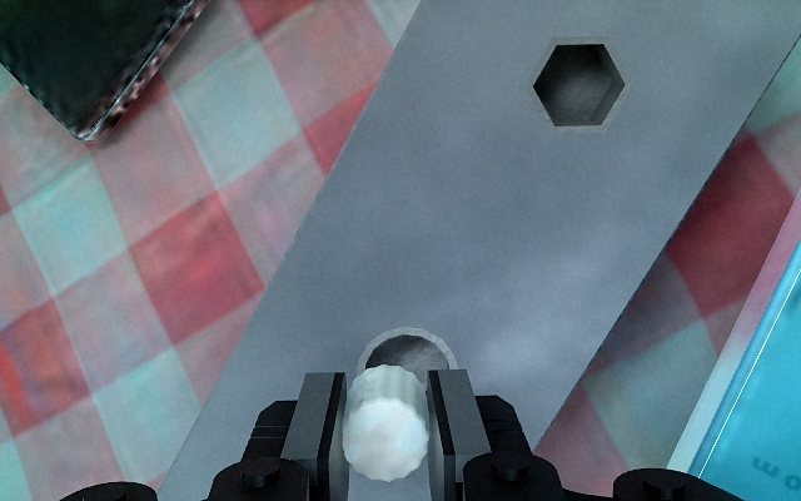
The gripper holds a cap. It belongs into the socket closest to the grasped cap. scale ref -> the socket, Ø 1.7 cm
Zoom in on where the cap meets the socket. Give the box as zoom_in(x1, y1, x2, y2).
zoom_in(240, 251, 490, 501)
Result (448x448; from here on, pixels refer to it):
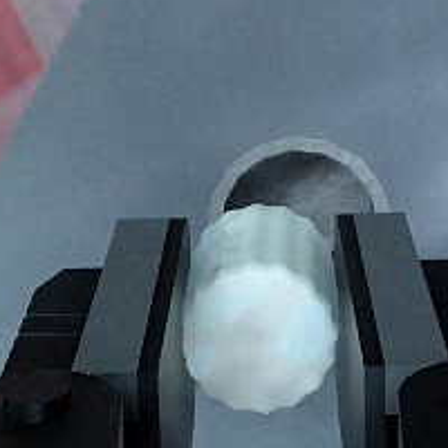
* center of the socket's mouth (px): x=299, y=223
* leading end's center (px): x=262, y=272
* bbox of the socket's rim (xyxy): [222, 151, 375, 294]
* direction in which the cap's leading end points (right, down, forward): [0.00, -0.16, 0.99]
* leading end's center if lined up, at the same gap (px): x=298, y=275
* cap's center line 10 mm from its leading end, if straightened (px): x=259, y=314
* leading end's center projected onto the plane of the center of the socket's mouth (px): x=266, y=221
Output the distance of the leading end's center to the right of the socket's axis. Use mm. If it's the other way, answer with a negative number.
-4
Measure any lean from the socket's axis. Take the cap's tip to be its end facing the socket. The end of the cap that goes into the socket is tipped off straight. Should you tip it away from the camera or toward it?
toward
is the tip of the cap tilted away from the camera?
yes
